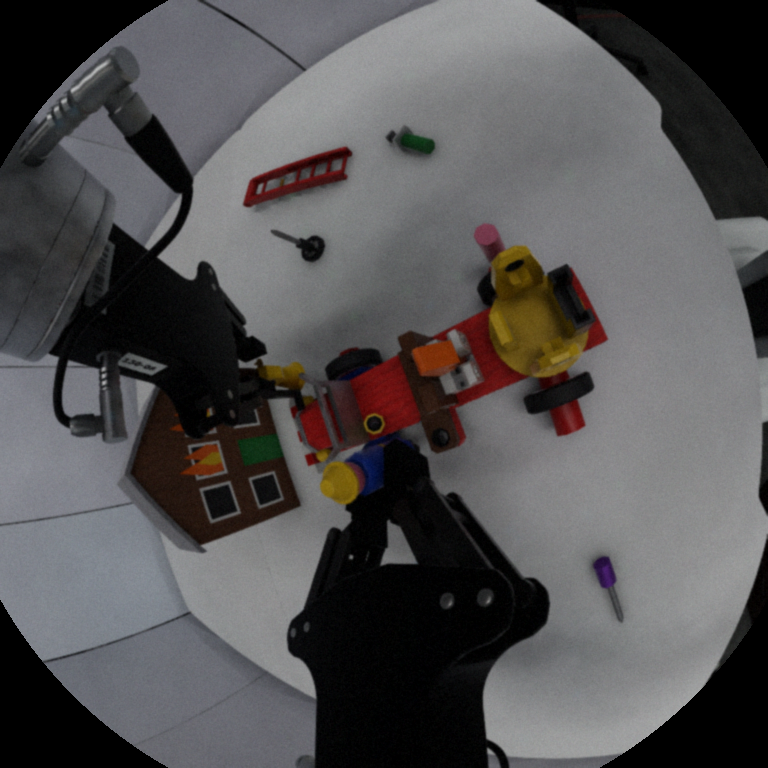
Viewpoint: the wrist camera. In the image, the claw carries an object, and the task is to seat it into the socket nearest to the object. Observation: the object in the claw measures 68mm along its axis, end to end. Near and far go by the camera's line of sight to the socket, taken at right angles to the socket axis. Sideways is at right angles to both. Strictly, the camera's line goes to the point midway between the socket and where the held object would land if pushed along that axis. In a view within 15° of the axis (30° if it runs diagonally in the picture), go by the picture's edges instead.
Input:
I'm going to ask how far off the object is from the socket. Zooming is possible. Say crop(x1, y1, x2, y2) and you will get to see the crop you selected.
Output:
crop(370, 380, 470, 480)
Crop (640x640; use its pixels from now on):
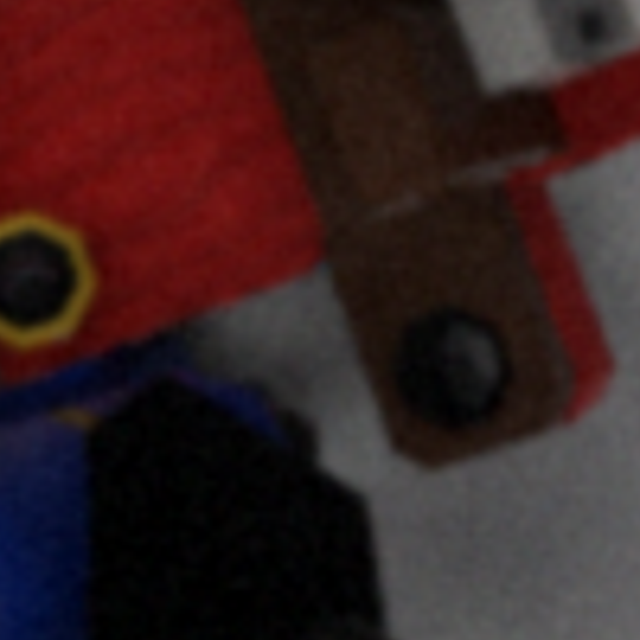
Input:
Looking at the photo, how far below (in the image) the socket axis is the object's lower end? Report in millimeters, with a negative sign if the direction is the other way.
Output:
-1
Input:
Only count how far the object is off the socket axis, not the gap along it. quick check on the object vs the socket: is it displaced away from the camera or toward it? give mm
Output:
toward the camera, 2 mm
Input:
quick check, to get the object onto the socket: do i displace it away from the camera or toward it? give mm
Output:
away from the camera, 2 mm
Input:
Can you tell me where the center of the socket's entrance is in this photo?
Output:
x=451, y=370
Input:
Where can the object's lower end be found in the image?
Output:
x=296, y=440
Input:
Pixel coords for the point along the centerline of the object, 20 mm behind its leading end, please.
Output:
x=176, y=496
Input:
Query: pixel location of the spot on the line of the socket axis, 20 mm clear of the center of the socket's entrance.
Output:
x=375, y=410
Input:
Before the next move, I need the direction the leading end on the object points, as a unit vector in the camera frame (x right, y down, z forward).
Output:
[0.52, -0.01, 0.86]
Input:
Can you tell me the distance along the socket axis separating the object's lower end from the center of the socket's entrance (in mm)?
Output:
40
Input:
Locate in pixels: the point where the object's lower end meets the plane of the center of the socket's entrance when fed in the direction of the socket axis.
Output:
x=462, y=355
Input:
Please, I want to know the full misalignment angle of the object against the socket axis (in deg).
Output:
1
